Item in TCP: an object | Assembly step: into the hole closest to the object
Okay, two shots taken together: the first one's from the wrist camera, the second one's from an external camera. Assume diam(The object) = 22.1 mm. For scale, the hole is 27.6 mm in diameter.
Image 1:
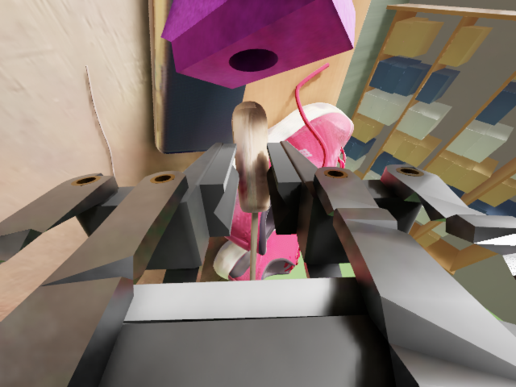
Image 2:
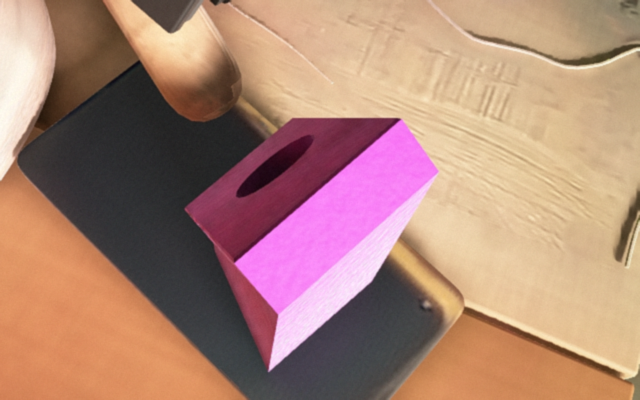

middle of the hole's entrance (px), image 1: x=253, y=61
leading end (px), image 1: x=248, y=103
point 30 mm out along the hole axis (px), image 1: x=257, y=118
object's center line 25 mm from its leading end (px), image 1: x=251, y=144
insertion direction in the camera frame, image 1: [-0.07, -0.96, -0.25]
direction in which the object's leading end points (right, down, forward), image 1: [-0.06, -0.99, -0.13]
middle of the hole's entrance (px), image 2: x=274, y=165
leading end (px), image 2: x=221, y=112
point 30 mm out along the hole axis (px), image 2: x=206, y=79
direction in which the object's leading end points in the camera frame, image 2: [0.49, 0.81, 0.33]
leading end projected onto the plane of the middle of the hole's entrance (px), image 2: x=265, y=167
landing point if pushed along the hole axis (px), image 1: x=245, y=66

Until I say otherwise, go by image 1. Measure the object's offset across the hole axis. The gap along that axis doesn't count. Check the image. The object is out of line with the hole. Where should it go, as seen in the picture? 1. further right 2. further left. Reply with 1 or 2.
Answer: 1

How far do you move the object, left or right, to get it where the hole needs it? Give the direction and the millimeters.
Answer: 5 mm right

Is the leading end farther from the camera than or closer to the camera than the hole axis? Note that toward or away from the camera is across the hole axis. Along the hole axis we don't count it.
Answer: farther

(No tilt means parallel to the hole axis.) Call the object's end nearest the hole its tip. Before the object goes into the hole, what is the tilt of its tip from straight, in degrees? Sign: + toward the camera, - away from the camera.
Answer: -7°

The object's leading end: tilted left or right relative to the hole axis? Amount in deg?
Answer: 0 deg

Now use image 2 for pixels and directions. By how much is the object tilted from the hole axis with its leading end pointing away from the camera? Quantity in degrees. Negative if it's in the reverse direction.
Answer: 3

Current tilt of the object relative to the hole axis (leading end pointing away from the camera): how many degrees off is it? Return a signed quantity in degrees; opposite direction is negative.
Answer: 3
